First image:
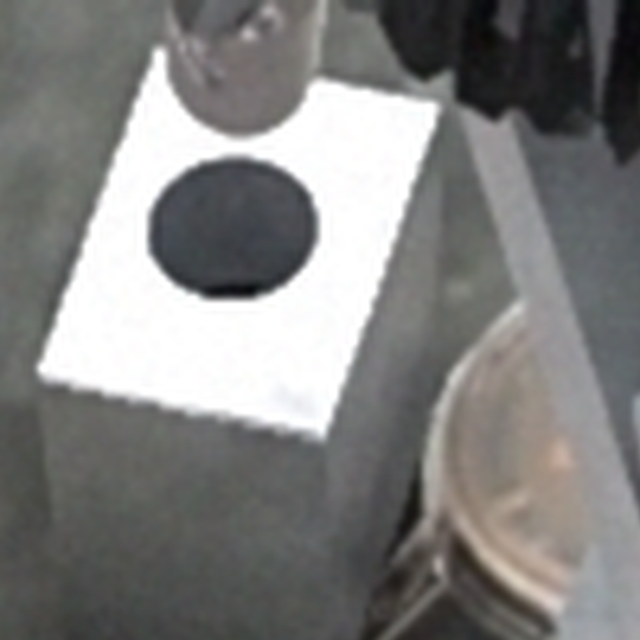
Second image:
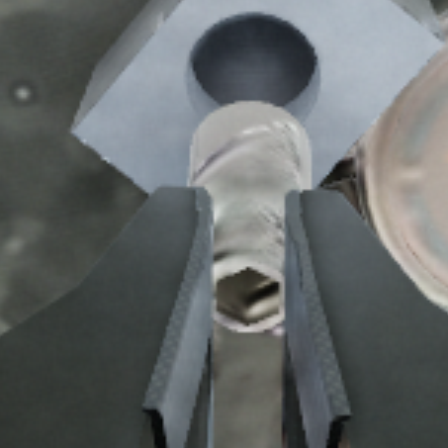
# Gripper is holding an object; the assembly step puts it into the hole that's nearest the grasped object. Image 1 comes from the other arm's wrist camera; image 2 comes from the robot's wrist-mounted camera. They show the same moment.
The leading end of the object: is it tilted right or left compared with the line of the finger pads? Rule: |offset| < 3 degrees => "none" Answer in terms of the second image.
none

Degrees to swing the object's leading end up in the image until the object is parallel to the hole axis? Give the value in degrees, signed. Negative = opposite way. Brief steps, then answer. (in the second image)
Leading end at (250,149)
20 mm back along its center line: (248,265)
If it were straight, that would be at (248,209)
The difference has a component of 58.1 px down in the image
At about 10.44 px/mm, that's 58.1 / 10.44 = 5.6 mm
Its tail end leans asin(5.6 / 20) = 16° that way, so its leading end points up in the image
=> -16

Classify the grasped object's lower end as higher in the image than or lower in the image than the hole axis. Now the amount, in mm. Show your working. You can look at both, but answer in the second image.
Leading end at (250,149), hole at (252,78)
Gap along the axis ≈ 18.2 mm
Pushed straight in, it lands at (252,105)
Its miss has a component of 26.4 px down in the image
Scale that way ≈ 8.83 px/mm
Offset = 26.4 / 8.83 = 3.0 mm
=> Lower, 3.0 mm

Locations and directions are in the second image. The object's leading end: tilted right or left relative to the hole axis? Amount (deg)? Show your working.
Leading end at (250,149)
20 mm back along its center line: (248,265)
If it were straight, that would be at (248,209)
The difference has a component of 1.8 px right
At about 11.05 px/mm, that's 1.8 / 11.05 = 0.2 mm
Its tail end leans asin(0.2 / 20) = 1° that way, so its leading end points left
=> Left, 1 degree
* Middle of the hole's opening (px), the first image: (232,228)
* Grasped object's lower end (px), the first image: (239,65)
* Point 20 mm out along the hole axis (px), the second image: (251,125)
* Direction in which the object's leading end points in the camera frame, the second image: [0.10, -0.51, 0.85]
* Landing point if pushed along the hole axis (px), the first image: (246,256)

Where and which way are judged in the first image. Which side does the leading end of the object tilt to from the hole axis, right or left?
Left
